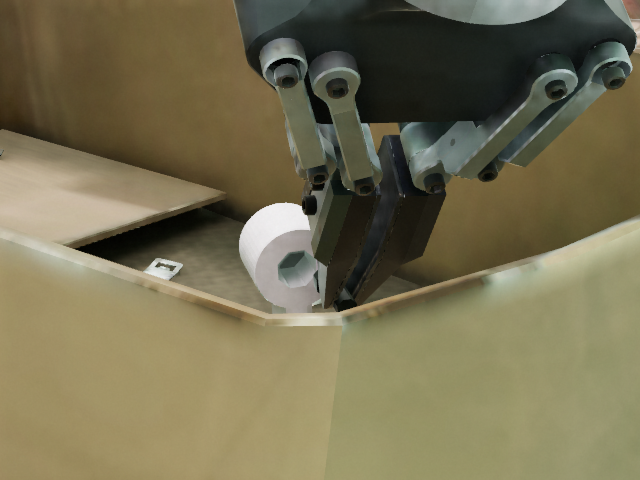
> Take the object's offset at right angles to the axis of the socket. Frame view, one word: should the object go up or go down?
up
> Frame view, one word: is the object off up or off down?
down
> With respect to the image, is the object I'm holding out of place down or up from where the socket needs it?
down
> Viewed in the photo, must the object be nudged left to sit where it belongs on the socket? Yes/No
Yes
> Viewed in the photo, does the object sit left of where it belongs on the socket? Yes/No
No
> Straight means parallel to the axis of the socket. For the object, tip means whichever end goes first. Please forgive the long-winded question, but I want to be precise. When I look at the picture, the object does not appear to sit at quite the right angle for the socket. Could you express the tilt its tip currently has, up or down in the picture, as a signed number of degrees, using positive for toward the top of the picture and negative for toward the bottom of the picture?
-2°
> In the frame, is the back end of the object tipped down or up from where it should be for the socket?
up
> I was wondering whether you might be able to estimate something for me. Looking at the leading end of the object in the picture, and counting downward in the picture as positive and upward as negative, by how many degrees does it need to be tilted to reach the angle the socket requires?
-2°
